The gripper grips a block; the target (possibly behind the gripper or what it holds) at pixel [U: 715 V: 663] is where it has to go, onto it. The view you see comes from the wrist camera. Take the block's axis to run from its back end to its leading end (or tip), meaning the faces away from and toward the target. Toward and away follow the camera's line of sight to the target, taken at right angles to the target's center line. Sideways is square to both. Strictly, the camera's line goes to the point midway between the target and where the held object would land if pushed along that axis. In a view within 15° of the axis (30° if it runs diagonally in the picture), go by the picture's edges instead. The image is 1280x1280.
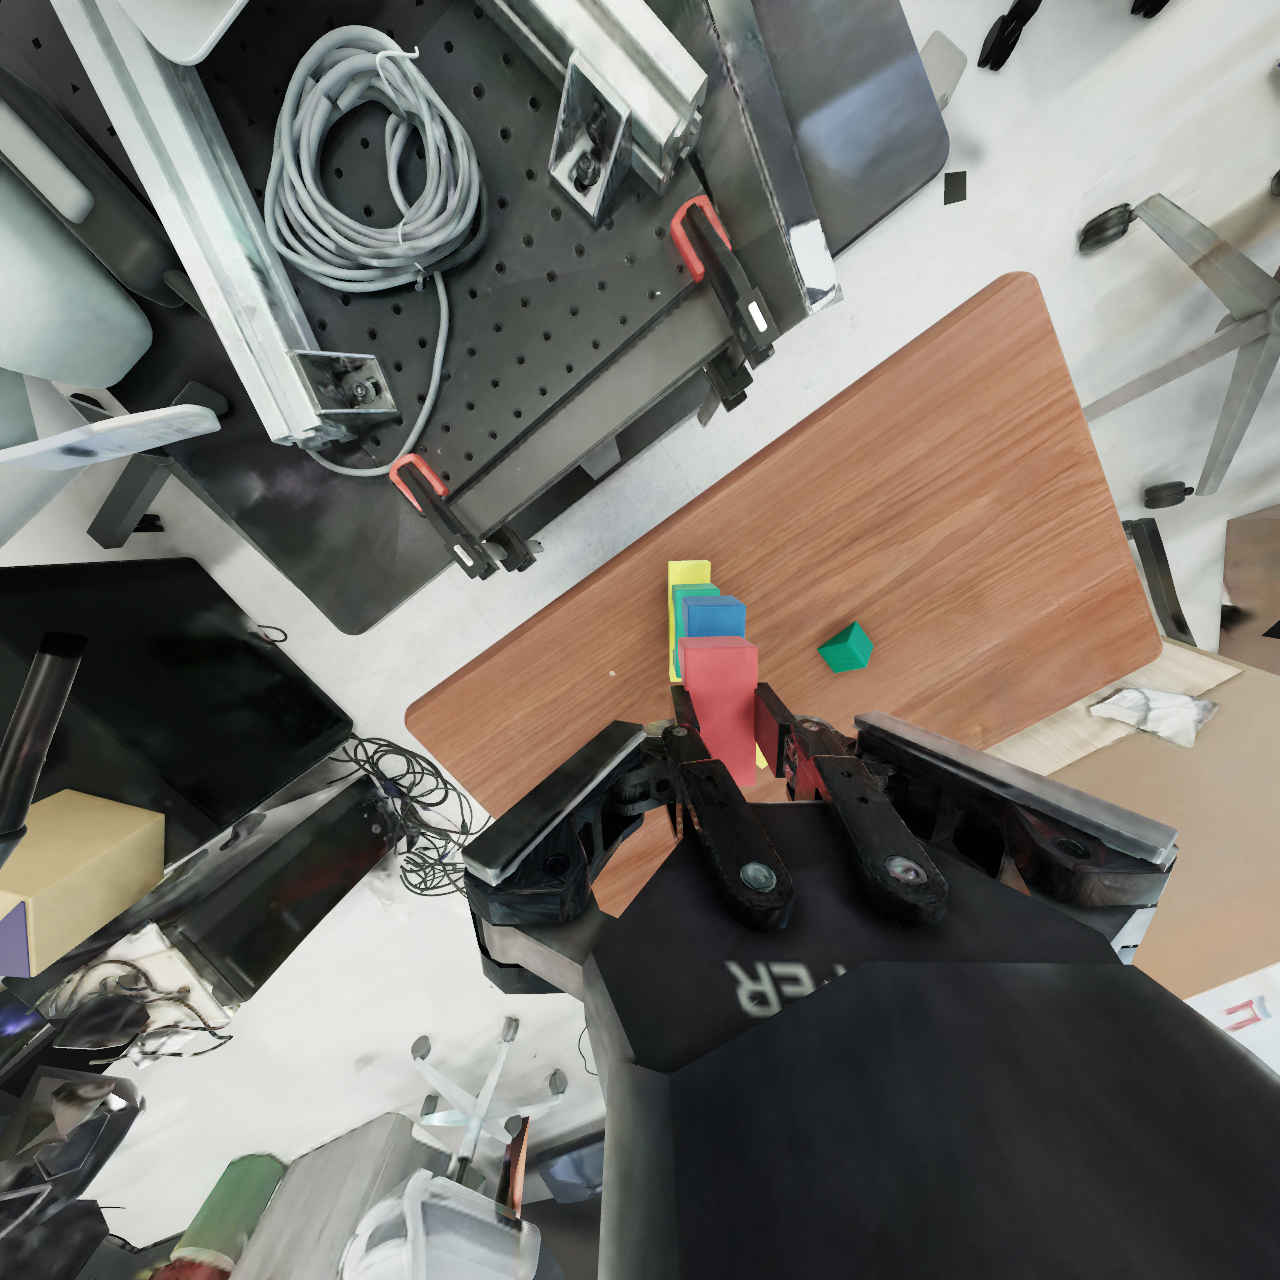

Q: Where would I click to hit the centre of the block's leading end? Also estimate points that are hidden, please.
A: (709, 697)

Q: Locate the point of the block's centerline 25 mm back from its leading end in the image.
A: (719, 716)

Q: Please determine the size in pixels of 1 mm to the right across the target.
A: 2.0

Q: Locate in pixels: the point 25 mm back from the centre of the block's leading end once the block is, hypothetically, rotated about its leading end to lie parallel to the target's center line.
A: (719, 722)

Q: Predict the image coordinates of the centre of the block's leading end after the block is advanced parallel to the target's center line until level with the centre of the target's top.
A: (704, 686)

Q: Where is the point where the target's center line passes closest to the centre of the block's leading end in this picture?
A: (721, 673)

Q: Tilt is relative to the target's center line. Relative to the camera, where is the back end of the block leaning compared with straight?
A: Toward the camera

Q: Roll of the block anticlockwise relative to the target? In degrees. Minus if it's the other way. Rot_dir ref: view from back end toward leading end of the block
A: 0

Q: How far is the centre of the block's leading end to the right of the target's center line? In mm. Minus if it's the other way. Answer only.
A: -10

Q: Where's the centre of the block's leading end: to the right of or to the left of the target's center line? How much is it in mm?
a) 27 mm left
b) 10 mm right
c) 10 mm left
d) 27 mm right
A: c

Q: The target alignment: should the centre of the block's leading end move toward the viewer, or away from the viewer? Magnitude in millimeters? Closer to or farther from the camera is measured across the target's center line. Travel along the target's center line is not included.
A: toward, 9 mm

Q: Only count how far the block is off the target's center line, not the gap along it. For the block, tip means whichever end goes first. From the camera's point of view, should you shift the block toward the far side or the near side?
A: The near side
